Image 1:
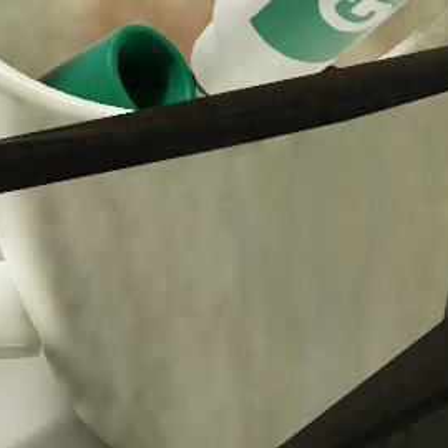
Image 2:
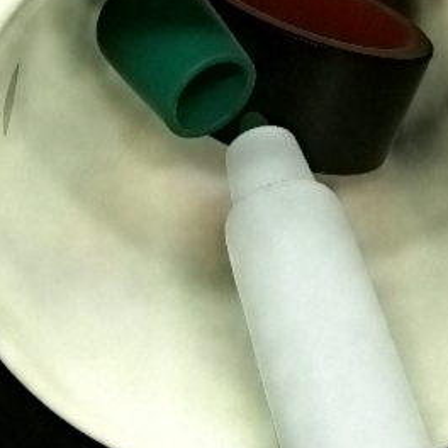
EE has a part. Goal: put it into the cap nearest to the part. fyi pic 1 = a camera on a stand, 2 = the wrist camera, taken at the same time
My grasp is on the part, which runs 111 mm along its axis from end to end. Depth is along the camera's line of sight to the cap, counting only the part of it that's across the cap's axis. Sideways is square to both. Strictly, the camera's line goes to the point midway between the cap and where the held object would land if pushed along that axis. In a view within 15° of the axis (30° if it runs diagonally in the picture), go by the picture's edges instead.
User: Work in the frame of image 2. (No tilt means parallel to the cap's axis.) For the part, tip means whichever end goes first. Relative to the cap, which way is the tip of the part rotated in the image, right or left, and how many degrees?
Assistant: Right, 15 degrees
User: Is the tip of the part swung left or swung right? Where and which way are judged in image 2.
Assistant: It's swung right.
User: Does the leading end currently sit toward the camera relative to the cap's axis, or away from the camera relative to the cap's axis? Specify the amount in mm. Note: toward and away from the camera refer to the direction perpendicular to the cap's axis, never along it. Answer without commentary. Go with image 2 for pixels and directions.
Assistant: 5.8 mm away
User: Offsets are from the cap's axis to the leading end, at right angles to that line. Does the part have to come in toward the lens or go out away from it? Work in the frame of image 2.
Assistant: in
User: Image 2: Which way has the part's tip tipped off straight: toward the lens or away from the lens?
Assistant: Away from the lens, by 10°.
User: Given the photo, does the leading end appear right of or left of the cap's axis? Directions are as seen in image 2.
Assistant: Right
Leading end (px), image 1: (205, 85)
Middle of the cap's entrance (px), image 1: (154, 77)
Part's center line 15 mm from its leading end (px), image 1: (251, 45)
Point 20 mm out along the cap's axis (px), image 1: (248, 15)
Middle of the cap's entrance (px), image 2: (212, 97)
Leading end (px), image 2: (250, 118)
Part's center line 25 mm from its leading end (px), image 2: (288, 239)
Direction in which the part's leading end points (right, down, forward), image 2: [-0.14, -0.77, 0.62]
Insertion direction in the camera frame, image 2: [-0.43, -0.71, 0.56]
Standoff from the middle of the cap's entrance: 3.4 mm
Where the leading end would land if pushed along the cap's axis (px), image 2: (239, 104)
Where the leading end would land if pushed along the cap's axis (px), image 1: (189, 95)
